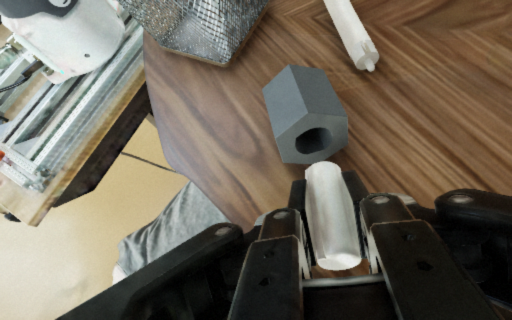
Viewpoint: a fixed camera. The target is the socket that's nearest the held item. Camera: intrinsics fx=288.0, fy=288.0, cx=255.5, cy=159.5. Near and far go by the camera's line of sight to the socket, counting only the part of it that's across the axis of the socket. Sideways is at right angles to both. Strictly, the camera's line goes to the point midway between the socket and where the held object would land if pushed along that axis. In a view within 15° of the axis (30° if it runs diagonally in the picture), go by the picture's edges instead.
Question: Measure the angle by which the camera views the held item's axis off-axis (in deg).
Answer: 52°

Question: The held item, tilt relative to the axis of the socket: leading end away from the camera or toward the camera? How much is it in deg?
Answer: away, 4°

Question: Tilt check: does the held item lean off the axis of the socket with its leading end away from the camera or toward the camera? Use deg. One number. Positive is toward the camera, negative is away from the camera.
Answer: -4

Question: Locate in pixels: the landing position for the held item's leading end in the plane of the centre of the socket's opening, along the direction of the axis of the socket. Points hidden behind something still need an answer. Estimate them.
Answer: (315, 154)

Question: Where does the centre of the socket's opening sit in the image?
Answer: (313, 141)

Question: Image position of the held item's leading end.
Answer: (321, 171)

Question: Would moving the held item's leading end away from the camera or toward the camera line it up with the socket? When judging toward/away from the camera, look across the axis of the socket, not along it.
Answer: toward

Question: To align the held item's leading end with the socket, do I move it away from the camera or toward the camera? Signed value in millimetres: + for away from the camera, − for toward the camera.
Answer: -10

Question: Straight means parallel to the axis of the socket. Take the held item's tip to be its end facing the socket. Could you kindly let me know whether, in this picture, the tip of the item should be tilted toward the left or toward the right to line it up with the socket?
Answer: The tip should be tilted toward the left.

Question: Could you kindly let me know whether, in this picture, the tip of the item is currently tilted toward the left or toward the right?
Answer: The tip is tilted toward the right.

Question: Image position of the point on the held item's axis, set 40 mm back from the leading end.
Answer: (336, 248)

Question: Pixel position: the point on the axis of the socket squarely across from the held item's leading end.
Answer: (319, 159)

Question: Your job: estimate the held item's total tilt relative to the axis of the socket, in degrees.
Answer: 9°
